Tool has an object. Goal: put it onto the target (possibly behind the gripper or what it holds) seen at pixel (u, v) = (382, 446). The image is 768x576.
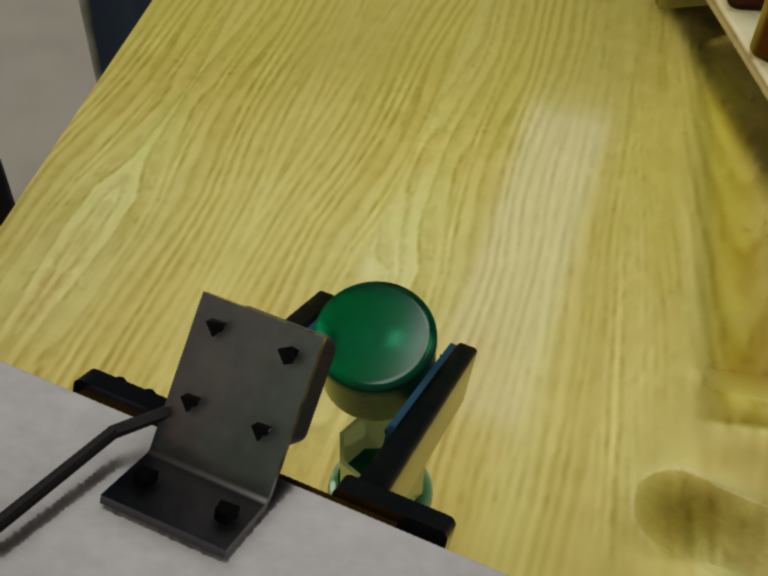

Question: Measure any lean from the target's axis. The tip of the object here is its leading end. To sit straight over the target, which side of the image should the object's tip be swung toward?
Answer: Left

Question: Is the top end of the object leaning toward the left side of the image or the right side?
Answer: Left side

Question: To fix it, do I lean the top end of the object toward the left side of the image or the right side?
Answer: Right side

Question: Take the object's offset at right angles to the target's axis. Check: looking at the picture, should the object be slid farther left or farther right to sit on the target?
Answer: Farther right

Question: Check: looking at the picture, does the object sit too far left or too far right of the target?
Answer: Too far left

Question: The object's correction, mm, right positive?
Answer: 2.2 mm

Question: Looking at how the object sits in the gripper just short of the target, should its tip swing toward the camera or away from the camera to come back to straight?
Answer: Its tip should swing 11° toward the camera.

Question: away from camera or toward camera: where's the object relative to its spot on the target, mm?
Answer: away from camera, 6.1 mm
